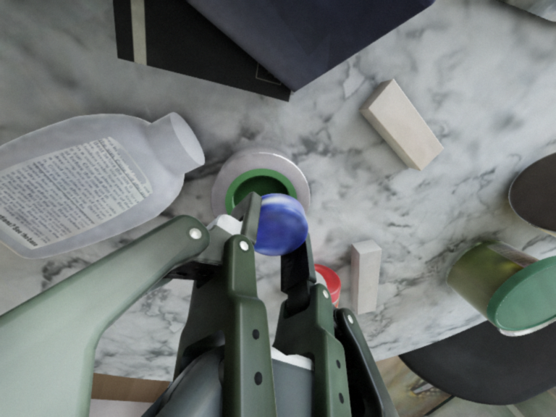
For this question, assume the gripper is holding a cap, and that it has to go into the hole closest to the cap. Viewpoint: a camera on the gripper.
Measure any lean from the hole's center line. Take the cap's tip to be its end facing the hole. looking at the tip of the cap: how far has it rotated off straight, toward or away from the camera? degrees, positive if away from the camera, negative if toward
-8.3°
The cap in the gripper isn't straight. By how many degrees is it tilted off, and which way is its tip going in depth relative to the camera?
8.3°, tip toward the camera
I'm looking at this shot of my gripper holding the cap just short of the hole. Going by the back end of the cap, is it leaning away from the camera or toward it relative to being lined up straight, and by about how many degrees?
Away from the camera, 8.3°
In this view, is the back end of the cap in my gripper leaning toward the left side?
Yes
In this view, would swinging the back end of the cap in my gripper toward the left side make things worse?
Yes
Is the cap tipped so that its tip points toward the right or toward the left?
Its tip points toward the right.
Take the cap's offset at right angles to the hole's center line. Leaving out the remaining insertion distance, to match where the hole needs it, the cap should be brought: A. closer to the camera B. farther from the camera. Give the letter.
A
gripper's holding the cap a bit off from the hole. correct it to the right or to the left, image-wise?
to the left
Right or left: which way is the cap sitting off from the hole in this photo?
right
